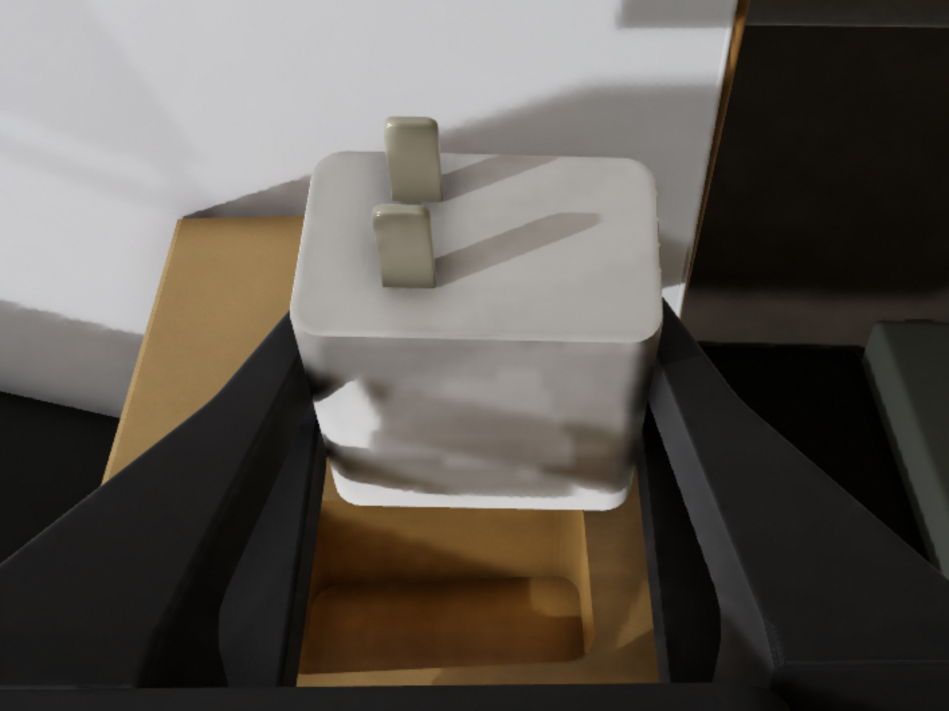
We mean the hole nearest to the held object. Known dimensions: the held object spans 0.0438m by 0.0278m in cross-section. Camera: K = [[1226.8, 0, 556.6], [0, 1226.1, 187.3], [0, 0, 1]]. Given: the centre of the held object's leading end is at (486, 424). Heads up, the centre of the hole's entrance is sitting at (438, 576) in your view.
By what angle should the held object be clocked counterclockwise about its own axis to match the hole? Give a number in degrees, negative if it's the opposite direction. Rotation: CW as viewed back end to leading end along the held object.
3.6
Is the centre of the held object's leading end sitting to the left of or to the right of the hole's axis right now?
Right
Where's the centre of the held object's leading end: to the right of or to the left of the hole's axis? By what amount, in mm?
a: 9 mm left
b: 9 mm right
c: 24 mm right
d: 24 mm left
b
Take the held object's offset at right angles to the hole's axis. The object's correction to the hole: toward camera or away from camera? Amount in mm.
Toward camera, 11 mm.
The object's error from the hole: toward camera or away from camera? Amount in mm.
Away from camera, 11 mm.
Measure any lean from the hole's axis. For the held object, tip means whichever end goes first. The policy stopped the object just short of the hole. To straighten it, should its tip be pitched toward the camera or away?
Its tip should be pitched toward the camera.
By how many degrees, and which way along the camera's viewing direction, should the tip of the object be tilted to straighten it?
14.6° toward the camera
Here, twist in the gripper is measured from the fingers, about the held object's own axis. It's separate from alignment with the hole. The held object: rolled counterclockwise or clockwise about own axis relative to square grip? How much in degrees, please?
Clockwise, 1.6 deg
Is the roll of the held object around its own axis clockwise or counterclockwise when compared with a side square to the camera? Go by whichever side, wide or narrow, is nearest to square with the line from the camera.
Clockwise
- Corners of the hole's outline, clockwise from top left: (297, 501), (581, 489), (597, 660), (274, 676)
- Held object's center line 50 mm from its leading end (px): (480, 237)
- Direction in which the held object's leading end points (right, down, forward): [-0.03, 0.61, 0.79]
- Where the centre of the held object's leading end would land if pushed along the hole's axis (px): (489, 514)
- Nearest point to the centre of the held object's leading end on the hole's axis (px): (431, 485)
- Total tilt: 14.6 deg
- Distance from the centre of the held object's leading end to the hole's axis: 14 mm
